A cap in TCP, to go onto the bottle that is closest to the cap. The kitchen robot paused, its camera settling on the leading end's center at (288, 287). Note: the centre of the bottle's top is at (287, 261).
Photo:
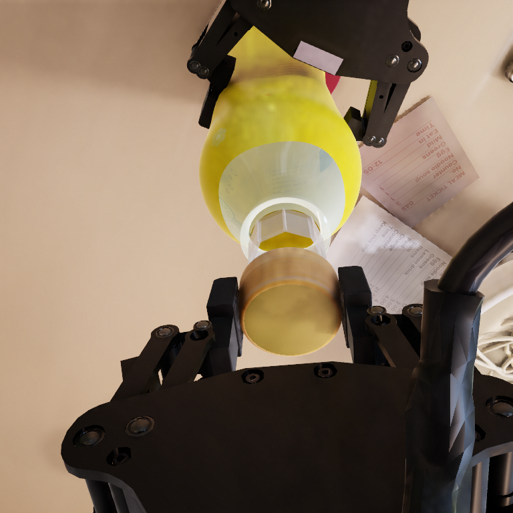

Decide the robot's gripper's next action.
Move the cap 0.2 cm closer to the camera. Then guide it straight on.

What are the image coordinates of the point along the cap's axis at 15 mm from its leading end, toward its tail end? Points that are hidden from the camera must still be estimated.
(290, 318)

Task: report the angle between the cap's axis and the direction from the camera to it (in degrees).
38 deg

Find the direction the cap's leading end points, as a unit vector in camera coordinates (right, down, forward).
[0.01, -0.57, 0.82]

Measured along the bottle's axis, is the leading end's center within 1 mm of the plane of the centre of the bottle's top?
no

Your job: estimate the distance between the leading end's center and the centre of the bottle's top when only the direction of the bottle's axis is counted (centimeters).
1.2 cm

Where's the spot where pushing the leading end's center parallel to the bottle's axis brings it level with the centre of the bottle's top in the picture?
(287, 265)
